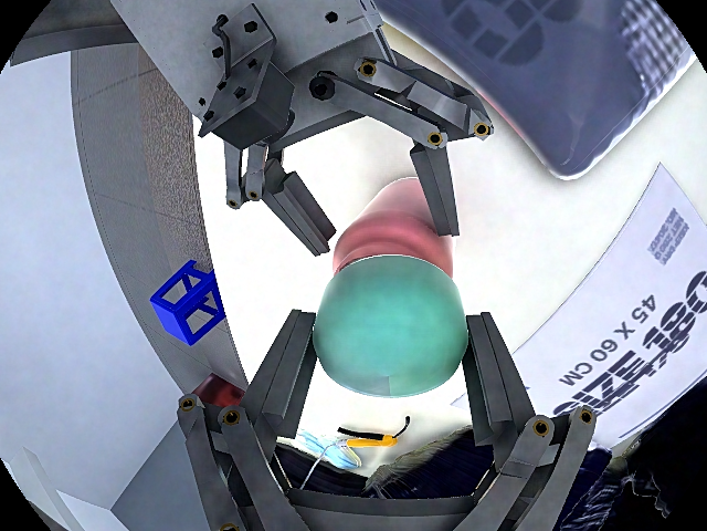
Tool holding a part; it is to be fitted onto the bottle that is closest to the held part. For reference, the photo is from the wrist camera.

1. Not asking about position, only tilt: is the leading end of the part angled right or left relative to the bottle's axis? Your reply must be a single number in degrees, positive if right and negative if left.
-13

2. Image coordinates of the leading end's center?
[391, 310]

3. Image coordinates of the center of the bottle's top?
[379, 296]

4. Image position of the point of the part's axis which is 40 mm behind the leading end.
[388, 374]

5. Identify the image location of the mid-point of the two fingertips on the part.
[390, 317]

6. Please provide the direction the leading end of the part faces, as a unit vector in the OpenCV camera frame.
[0.13, -0.55, 0.83]

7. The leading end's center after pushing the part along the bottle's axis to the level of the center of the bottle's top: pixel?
[395, 299]
